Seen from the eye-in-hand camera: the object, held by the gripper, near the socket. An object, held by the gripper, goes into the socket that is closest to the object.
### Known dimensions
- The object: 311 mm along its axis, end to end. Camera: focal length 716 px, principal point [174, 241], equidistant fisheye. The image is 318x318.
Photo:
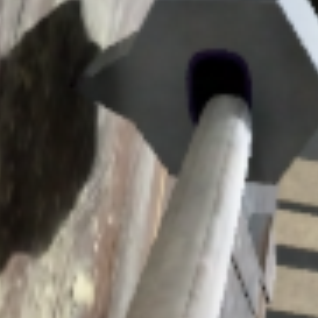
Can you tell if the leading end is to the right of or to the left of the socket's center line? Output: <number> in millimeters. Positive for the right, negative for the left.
7
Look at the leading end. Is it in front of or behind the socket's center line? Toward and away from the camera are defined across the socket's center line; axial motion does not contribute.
behind
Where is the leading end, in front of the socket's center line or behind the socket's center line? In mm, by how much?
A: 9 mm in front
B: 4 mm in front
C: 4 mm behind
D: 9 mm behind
D
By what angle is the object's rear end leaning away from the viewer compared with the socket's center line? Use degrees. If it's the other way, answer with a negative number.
-3
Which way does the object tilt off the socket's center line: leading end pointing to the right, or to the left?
left
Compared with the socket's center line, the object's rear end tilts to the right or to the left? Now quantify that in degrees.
right, 3°
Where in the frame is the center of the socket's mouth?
[219, 94]
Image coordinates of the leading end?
[227, 127]
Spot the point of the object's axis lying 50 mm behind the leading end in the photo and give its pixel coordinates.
[206, 202]
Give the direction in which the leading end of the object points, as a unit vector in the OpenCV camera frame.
[0.19, -0.57, 0.80]
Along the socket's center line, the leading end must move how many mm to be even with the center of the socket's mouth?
Unclear from this far: probably 0 to 12 mm. A closer look would settle it.
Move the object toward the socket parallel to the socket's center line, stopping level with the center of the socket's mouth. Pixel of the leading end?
[229, 124]
